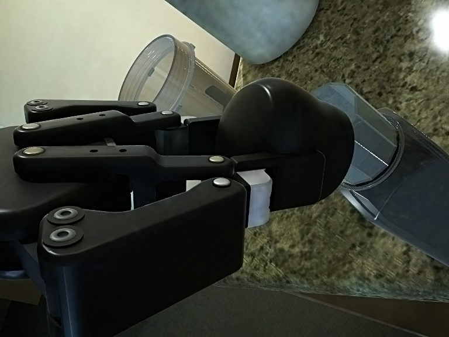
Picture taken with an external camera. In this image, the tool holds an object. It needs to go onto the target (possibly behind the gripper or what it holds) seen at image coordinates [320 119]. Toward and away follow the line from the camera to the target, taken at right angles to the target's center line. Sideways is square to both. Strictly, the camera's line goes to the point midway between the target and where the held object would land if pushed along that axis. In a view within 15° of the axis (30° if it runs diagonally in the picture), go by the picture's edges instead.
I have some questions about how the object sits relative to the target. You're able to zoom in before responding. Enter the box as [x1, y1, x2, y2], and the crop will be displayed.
[180, 0, 440, 260]
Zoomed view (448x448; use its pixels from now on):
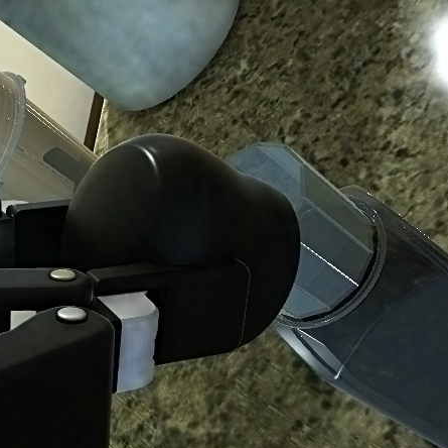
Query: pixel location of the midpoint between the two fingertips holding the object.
(188, 263)
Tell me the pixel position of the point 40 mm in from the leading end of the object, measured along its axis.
(108, 221)
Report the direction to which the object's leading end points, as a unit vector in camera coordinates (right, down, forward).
[0.81, 0.24, 0.54]
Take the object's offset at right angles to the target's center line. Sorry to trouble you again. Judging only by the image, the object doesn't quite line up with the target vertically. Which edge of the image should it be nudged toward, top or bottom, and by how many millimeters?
Top, 15.1 mm
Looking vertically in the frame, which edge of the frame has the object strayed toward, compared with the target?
The bottom edge
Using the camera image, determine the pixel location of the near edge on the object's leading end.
(283, 306)
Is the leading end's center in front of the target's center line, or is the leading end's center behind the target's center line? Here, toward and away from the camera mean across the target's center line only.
In front
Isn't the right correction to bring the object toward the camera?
No
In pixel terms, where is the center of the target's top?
(242, 205)
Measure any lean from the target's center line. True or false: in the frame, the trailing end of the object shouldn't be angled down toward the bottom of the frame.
True
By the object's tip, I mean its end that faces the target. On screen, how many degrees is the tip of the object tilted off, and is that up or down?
10°, up
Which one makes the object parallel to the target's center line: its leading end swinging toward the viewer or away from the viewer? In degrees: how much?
Away, 1°
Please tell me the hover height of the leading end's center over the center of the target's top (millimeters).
7.2 mm
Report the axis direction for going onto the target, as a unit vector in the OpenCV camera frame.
[0.72, 0.37, 0.59]
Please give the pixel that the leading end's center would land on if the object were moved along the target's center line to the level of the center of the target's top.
(244, 275)
